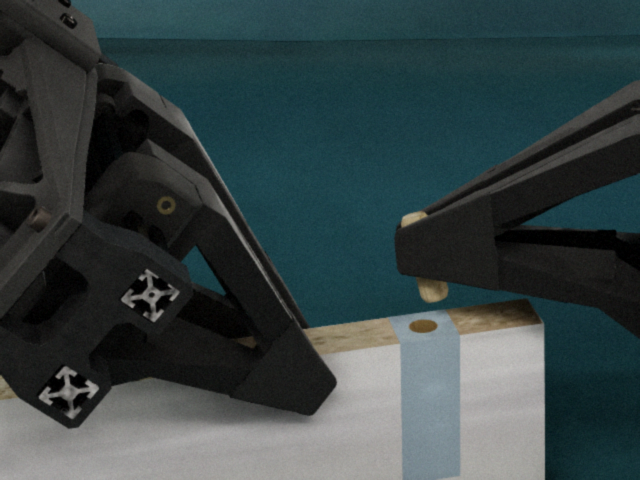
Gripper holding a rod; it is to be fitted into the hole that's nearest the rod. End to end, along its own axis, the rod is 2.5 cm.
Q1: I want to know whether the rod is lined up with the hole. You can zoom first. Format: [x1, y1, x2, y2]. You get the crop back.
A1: [360, 170, 570, 380]
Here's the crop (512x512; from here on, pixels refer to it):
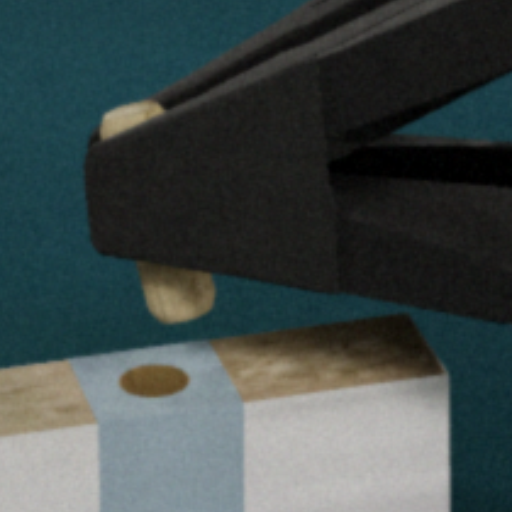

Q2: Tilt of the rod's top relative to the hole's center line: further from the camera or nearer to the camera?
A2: Further

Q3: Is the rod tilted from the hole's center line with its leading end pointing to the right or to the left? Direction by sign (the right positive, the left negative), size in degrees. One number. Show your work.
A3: Leading end at [185, 312]
20 mm back along its center line: [141, 149]
If it were straight, that would be at [178, 155]
The difference has a component of 36.8 px to the left
At about 8.83 px/mm, that's 36.8 / 8.83 = 4.2 mm
Its top leans asin(4.2 / 20) = 12° that way, so its leading end points to the right
So: 12

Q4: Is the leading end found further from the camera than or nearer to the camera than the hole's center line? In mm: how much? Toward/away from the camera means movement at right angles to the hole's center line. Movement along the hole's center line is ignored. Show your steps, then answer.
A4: Leading end at [185, 312], hole at [154, 381]
Gap along the axis ≈ 4.7 mm
Pushed straight in, it lands at [187, 349]
Its miss has a component of 30.5 px further from the camera
Scale that way ≈ 4.07 px/mm
Offset = 30.5 / 4.07 = 7.5 mm
So: 7.5 mm further

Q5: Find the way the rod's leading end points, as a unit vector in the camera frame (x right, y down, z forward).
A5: [0.27, 0.93, 0.23]

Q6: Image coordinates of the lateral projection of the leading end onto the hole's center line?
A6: [152, 344]

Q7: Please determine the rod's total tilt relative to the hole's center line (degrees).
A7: 16

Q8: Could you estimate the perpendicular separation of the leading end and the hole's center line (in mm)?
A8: 8.5
